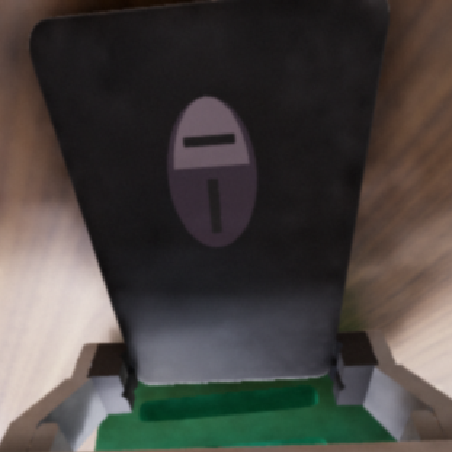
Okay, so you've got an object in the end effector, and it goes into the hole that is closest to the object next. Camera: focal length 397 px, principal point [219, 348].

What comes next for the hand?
Swing the object's tail end 6° left and 10° toward the camera, pivoting on its leading end. Move the object 5 mm left and 3 mm away from the camera. Then guide it straight in.

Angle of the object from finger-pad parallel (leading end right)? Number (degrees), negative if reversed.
0
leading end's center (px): [233, 378]
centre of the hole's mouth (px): [226, 404]
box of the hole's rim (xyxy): [138, 385, 317, 422]
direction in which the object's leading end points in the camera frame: [0.08, 0.72, 0.69]
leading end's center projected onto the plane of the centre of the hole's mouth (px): [239, 407]
